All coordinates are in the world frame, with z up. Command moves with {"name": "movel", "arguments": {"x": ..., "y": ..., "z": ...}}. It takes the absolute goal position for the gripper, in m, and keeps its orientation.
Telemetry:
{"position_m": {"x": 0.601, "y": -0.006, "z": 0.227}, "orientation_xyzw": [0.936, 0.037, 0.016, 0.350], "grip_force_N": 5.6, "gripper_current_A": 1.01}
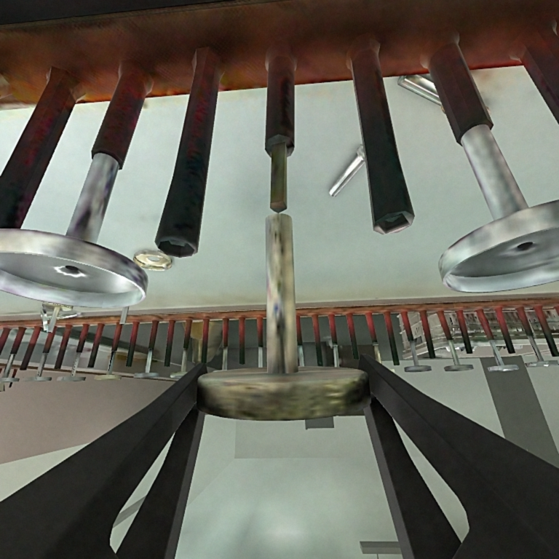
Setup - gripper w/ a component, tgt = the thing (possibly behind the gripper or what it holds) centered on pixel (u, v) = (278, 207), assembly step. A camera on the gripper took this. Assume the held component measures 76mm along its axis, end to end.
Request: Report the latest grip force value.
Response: 5.6 N

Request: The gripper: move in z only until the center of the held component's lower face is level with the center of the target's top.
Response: {"name": "movel", "arguments": {"x": 0.601, "y": -0.006, "z": 0.220}}

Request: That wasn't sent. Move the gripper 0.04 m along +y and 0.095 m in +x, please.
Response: {"name": "movel", "arguments": {"x": 0.696, "y": 0.034, "z": 0.227}}
